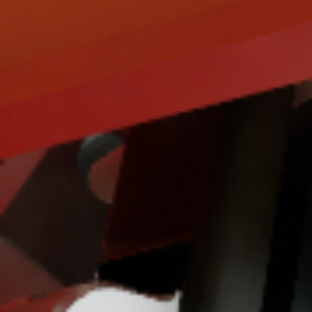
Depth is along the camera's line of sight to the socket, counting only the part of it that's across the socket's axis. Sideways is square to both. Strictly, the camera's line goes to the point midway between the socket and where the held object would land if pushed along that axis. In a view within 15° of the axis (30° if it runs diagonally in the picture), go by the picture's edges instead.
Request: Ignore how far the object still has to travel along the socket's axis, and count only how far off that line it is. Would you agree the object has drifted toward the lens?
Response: Yes
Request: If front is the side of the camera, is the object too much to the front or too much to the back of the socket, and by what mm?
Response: Too much to the front, 3.1 mm.
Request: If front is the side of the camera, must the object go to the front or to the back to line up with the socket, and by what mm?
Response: To the back, 3.1 mm.
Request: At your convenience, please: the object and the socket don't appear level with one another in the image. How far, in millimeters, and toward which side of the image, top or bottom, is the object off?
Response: Toward the bottom, 2.5 mm
